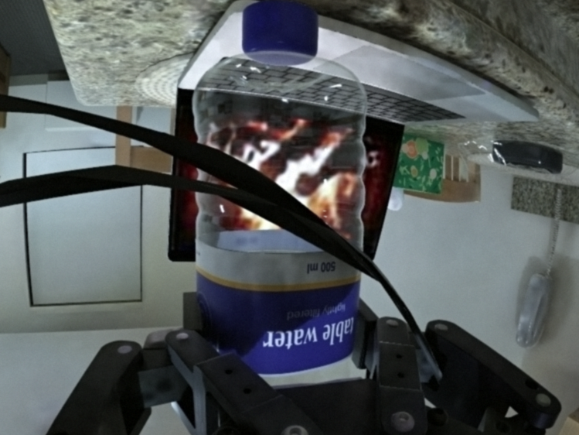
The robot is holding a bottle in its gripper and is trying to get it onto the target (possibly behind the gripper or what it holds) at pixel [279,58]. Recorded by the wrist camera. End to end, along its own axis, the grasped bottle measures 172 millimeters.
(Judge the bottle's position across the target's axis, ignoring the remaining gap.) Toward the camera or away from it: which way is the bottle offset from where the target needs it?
Toward
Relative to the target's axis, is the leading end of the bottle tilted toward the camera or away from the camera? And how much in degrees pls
1 degree away
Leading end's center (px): (276, 70)
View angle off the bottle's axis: 73 degrees
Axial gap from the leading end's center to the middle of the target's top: 8 mm
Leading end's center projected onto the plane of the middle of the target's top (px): (277, 51)
